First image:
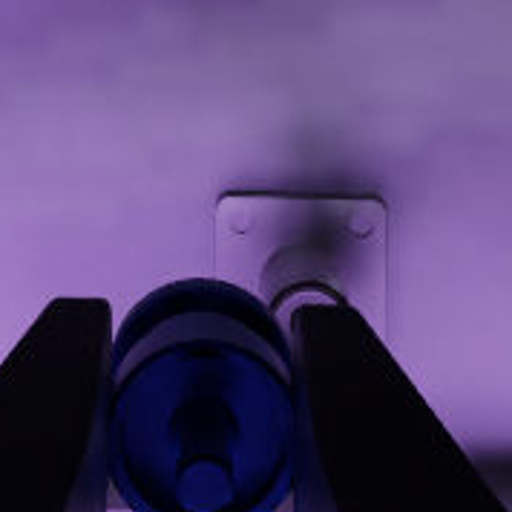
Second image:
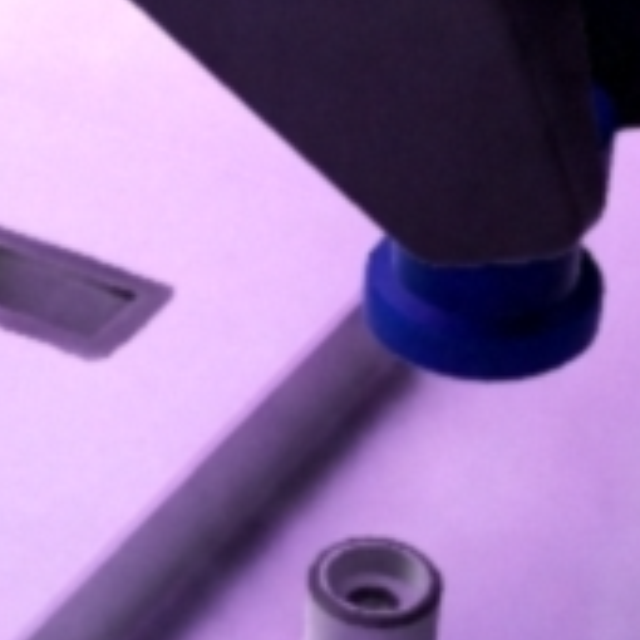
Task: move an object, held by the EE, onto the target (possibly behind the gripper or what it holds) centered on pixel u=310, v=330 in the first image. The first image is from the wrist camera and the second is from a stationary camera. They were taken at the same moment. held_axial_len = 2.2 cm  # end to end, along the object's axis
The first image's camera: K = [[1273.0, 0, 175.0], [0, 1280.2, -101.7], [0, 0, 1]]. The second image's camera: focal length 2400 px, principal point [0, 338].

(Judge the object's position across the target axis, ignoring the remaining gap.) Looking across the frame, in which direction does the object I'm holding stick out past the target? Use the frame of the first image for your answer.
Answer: To the left.
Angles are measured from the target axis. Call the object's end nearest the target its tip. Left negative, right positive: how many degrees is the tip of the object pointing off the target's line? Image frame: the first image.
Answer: -2°
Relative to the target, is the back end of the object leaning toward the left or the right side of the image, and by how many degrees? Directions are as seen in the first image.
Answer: Toward the right side, 2 degrees
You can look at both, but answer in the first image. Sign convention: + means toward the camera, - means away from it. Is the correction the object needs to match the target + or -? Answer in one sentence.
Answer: The correction is -.
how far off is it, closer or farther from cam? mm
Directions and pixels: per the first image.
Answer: closer, 2.2 mm
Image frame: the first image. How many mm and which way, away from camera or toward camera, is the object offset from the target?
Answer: 2.2 mm toward the camera.
